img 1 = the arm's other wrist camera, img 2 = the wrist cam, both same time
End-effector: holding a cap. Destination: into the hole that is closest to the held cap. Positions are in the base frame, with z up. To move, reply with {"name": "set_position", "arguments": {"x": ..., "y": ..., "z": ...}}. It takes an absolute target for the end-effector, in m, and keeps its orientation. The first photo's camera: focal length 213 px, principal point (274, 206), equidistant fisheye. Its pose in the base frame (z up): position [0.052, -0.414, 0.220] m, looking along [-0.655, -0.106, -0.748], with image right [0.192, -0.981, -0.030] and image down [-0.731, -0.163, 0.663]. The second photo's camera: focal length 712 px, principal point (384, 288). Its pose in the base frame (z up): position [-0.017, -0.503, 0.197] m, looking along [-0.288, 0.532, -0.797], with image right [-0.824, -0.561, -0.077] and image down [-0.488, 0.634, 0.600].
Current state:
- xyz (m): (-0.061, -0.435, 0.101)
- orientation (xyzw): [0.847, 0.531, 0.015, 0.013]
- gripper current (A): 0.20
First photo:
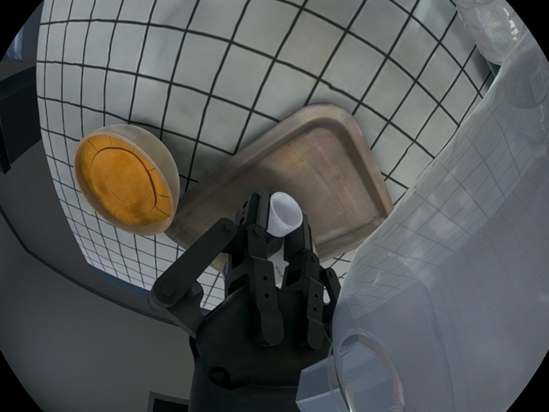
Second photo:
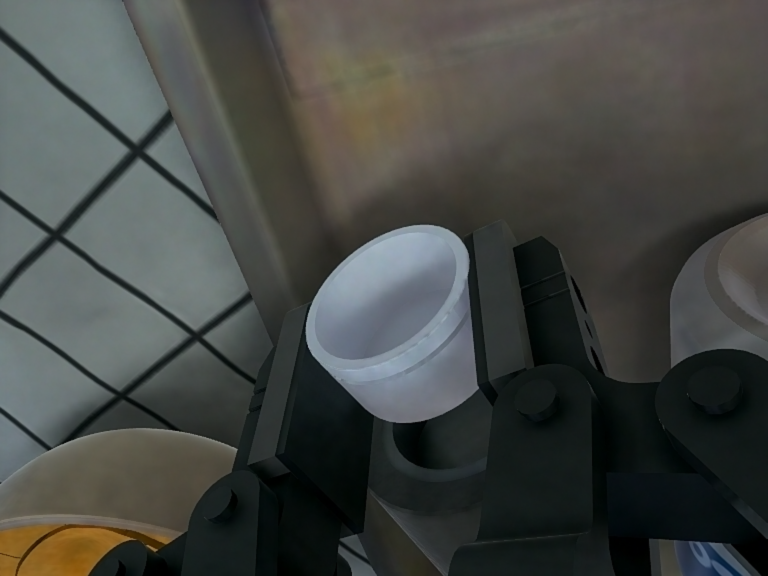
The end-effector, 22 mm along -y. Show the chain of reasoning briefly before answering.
Now at (-0.061, -0.435, 0.101)
Move by (0.000, -0.022, 0.000)
x: -0.061 + 0.000 = -0.061
y: -0.435 - 0.022 = -0.457
z: 0.101 + 0.000 = 0.101
So: {"name": "set_position", "arguments": {"x": -0.061, "y": -0.457, "z": 0.101}}

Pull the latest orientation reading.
[0.847, 0.531, 0.015, 0.013]
